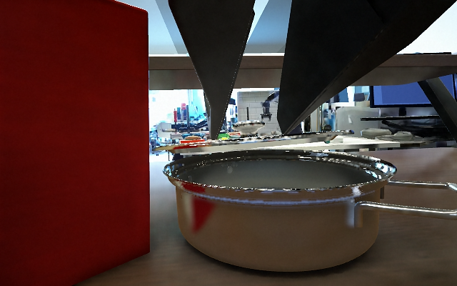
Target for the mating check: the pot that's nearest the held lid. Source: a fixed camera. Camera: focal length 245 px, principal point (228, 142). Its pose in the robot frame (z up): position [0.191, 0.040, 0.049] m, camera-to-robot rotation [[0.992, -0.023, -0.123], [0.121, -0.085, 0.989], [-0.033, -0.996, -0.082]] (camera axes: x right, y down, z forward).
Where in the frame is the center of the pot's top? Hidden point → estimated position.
(270, 161)
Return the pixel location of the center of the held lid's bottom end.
(249, 146)
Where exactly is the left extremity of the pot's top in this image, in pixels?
(169, 162)
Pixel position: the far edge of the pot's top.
(266, 149)
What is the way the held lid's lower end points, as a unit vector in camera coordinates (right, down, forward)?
[0.08, 1.00, 0.00]
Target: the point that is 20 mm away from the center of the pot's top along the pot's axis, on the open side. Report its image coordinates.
(269, 119)
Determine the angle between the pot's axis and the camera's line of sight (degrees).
81
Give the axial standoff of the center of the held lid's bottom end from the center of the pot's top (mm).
6.2
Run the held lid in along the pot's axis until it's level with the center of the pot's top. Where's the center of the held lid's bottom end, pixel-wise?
(250, 158)
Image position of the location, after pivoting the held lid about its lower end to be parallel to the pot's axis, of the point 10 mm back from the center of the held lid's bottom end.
(249, 127)
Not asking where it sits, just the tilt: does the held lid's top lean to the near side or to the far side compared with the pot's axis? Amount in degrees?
4° to the far side
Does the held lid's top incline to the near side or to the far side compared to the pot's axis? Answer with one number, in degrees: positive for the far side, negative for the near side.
+4
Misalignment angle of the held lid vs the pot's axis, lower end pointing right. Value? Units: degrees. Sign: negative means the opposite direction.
+3
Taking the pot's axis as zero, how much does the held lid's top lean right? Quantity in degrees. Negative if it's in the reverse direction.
-3
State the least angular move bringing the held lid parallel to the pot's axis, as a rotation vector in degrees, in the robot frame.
[4, 3, 0]
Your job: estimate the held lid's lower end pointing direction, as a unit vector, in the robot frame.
[0.06, -0.08, -1.00]
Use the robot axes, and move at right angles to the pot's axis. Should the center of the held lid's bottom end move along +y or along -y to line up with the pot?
-y
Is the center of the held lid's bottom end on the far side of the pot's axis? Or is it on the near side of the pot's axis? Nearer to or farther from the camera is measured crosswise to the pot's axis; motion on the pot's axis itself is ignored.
Far side
